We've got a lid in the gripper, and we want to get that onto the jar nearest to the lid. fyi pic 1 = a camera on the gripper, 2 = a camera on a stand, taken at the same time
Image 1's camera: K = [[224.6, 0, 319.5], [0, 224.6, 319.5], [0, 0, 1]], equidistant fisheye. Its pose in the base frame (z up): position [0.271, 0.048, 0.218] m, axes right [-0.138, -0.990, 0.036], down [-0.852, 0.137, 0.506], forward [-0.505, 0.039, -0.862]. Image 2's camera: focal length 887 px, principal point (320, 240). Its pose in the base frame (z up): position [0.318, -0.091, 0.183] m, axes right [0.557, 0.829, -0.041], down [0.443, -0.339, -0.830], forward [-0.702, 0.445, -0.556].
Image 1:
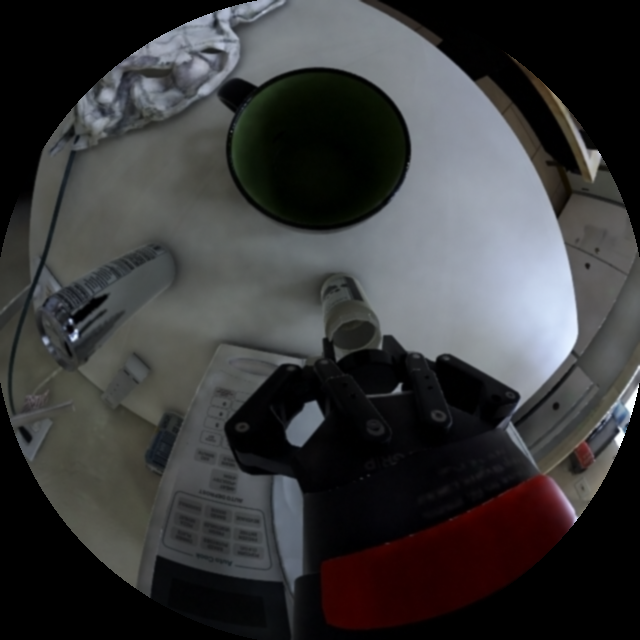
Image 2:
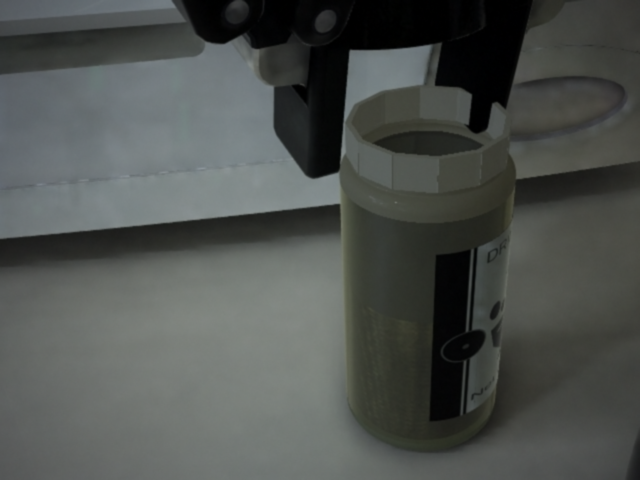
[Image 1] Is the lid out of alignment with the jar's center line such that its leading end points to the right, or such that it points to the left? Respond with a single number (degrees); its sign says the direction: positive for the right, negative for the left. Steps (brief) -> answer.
Leading end at (364, 371)
10 mm back along its center line: (367, 383)
If it were straight, that would be at (367, 382)
The difference has a component of 0.7 px to the left
At about 1.56 px/mm, that's 0.7 / 1.56 = 0.4 mm
Its rear end leans asin(0.4 / 10) = 2° that way, so its leading end points to the right
Answer: 2
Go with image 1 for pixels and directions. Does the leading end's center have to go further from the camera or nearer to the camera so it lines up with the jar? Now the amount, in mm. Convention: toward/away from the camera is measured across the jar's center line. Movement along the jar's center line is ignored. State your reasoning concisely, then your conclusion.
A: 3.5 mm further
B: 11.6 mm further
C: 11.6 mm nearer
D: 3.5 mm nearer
Image 1: leading end at (364, 371), jar at (355, 341)
Image 2: leading end at (391, 22), jar at (428, 119)
Let g be the gap along the axis, d the offset away from image 1's camera, and s the offset to the right in image 1
s ≈ 0.1 mm
In image 1 it looks 21.6 mm out along the axis: 0.61 g + 0.79 d = 21.6
In image 2 it looks 21.6 mm out along the axis: 0.9 g + 0.28 d - 0.34 s = 21.6
Solving: g = 20.4 mm, d = 11.6 mm
Answer: C
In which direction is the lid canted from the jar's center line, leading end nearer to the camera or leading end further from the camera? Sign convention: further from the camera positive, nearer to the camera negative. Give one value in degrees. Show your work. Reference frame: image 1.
If it were straight, the lid would be seen about 46° from end-on
It's seen about 52° from end-on
Its rear end leans 52 - 46 = 6° further from the camera, so its leading end points nearer to the camera
Answer: -6
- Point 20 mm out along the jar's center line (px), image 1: (360, 359)
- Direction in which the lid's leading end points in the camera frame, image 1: [-0.03, -0.61, 0.79]
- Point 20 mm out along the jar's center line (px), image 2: (430, 37)
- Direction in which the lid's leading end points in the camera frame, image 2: [0.09, 0.88, 0.46]
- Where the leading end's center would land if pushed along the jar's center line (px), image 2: (391, 105)
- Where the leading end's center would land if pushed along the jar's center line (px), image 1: (359, 352)
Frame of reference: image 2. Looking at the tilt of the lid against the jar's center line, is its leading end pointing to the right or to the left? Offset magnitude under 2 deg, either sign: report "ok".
Right
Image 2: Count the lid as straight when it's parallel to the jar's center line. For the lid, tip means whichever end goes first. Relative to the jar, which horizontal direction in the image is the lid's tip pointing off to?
Right
